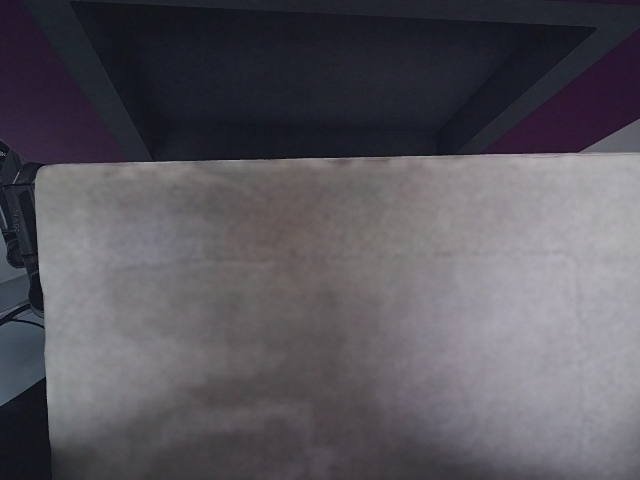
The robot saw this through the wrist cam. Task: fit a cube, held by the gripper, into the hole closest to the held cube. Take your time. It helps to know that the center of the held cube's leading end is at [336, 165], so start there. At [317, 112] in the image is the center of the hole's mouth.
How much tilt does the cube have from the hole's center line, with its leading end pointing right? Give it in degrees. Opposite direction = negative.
0
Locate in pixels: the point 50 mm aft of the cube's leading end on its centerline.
[341, 414]
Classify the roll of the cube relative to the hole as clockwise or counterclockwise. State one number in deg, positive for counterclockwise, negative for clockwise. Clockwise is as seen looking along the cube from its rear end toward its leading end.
+7
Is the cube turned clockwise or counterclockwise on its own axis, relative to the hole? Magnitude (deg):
Counterclockwise, 7°
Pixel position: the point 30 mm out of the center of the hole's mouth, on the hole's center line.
[319, 249]
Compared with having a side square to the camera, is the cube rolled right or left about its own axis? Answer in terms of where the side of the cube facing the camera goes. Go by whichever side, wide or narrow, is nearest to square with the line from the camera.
Right
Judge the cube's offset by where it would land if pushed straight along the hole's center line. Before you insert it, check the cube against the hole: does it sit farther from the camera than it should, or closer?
Closer
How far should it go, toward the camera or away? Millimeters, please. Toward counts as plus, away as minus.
-11.8 mm
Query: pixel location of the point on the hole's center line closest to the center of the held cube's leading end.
[318, 180]
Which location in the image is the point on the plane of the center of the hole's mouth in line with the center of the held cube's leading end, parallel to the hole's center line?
[335, 90]
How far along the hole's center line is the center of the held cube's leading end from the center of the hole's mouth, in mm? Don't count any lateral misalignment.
15.2 mm
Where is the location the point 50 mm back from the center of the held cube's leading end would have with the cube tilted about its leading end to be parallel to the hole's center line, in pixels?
[342, 433]
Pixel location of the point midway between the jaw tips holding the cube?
[342, 358]
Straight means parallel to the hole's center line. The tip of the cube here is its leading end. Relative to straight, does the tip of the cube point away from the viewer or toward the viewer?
toward
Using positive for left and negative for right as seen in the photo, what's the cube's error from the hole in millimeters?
-3.8 mm
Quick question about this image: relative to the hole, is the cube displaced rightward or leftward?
It's displaced rightward.
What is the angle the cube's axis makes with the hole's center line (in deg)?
15°
